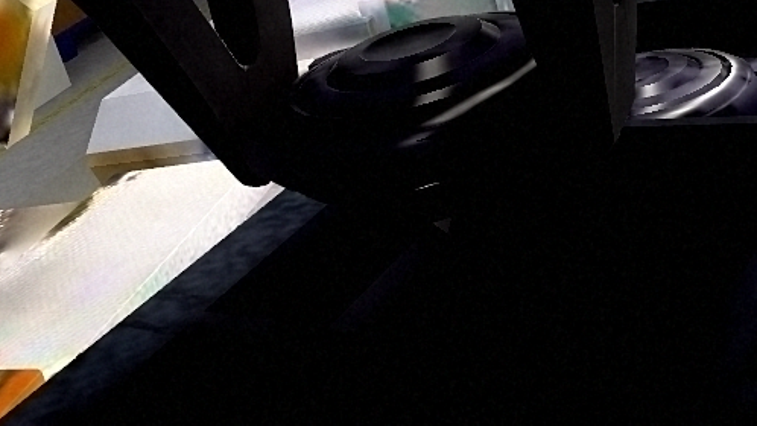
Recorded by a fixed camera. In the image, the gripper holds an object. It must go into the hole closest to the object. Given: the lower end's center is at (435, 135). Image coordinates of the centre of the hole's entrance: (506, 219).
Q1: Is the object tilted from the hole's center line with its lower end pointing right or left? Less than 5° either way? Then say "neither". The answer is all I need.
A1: neither
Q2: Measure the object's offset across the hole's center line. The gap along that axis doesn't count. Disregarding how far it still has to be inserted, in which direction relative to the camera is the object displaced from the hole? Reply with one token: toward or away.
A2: toward
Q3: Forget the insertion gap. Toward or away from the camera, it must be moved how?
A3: Away from the camera
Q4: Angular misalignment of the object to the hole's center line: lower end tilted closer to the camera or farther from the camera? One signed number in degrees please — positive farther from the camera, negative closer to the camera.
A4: 0.5
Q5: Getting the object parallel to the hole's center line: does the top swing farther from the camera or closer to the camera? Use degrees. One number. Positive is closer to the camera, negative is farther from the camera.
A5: -0.5
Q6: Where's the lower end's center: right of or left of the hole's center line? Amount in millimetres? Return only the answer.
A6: left, 5.8 mm
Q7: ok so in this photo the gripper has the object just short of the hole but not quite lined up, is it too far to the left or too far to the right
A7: too far to the left
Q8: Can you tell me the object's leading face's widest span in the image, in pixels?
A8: 328 px
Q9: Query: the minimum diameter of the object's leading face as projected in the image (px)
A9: 117 px
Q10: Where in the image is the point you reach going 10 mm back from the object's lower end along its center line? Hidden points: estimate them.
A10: (413, 62)
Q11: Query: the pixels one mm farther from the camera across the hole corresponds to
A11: 3.1
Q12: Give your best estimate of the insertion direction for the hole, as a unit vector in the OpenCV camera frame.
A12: [0.33, 0.91, 0.25]
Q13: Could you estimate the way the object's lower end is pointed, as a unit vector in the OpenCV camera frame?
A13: [0.33, 0.91, 0.26]
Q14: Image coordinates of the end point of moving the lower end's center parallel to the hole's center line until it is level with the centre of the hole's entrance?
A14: (479, 284)
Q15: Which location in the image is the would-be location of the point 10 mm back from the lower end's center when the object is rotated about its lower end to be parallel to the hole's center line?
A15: (413, 62)
